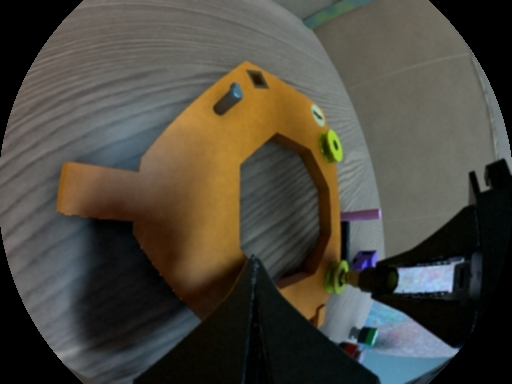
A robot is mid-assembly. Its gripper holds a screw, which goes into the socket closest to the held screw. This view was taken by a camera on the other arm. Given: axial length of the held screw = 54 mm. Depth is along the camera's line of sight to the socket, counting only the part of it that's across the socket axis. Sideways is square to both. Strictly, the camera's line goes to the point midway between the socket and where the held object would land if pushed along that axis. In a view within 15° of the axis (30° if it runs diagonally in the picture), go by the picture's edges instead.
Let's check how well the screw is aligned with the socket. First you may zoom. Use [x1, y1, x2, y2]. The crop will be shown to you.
[320, 230, 420, 330]
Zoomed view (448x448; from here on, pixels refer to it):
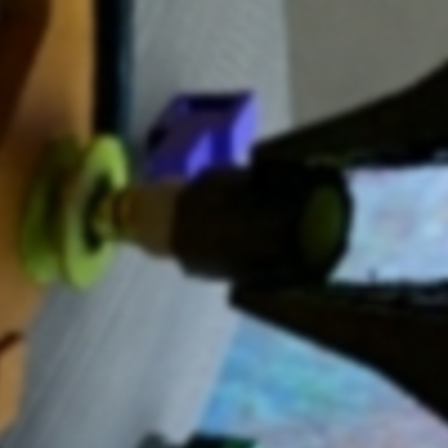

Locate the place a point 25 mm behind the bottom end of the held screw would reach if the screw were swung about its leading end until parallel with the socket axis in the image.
(225, 222)

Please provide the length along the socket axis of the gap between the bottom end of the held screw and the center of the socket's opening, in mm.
4.6

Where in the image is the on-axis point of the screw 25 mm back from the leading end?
(197, 220)

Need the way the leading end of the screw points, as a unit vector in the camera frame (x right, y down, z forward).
[-0.23, 0.32, 0.92]

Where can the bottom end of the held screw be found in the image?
(110, 213)

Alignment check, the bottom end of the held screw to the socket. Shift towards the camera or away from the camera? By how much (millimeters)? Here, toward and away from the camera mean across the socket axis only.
Hard to tell from this view: probably between 4.0 mm away and 17.0 mm away. A closer look or another angle would help.

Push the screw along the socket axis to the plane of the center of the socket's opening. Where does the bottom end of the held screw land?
(91, 211)

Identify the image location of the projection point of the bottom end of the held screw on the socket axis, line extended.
(119, 215)

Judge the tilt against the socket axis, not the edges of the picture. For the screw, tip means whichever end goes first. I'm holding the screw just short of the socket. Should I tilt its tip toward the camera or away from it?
Toward the camera.

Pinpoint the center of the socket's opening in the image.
(100, 213)
